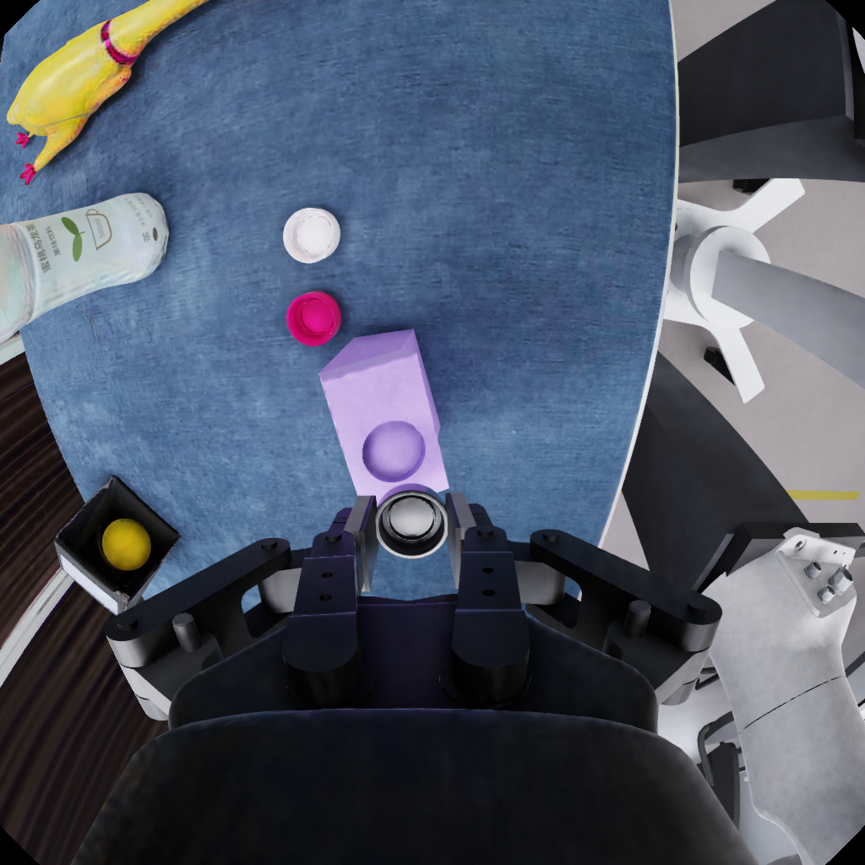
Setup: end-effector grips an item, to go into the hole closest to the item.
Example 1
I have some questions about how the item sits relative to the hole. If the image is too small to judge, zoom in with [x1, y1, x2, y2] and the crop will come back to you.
[320, 380, 510, 570]
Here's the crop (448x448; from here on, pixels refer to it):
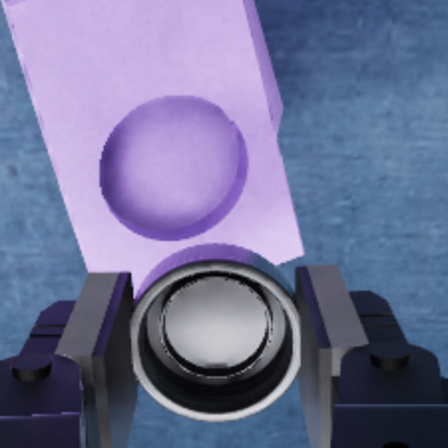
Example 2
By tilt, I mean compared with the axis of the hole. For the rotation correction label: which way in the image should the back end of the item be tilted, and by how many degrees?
Right, 15.6°
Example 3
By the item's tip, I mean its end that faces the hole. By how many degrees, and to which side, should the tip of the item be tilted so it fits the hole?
15.6° to the left
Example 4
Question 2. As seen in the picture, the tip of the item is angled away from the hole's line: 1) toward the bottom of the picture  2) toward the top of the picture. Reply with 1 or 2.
1
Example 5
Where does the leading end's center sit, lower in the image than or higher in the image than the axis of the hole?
lower
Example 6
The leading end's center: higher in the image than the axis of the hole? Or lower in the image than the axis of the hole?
lower
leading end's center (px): (215, 320)
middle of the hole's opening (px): (175, 169)
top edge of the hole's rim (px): (173, 94)
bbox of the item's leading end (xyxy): [131, 240, 299, 394]
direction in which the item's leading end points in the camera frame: [-0.05, -0.18, 0.98]
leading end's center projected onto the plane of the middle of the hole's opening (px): (174, 255)
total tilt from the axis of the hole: 16.4°
